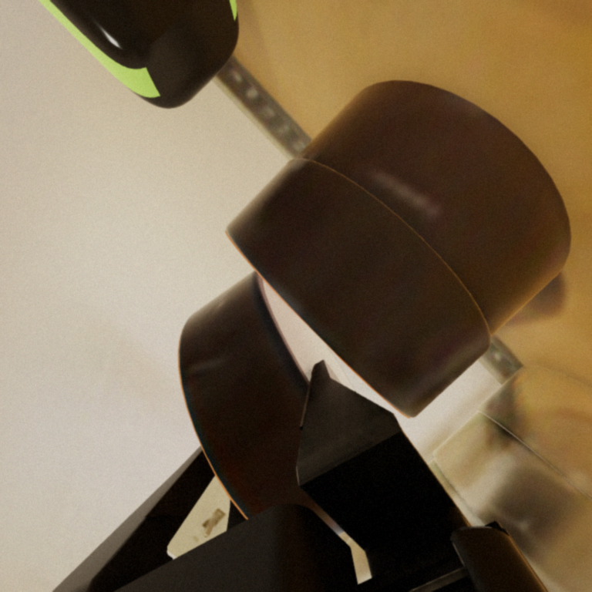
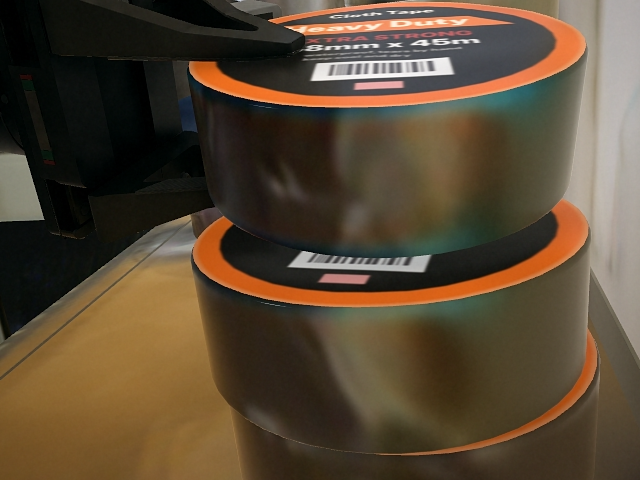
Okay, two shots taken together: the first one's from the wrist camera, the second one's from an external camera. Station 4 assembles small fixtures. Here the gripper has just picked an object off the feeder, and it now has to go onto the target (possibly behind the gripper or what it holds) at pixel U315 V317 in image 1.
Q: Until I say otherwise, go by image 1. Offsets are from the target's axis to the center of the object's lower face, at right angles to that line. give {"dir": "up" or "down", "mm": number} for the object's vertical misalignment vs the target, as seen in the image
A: {"dir": "down", "mm": 23.3}

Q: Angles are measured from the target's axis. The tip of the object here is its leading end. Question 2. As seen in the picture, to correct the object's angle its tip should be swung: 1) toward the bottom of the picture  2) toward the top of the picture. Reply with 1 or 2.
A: 2

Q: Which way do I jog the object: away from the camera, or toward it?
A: toward
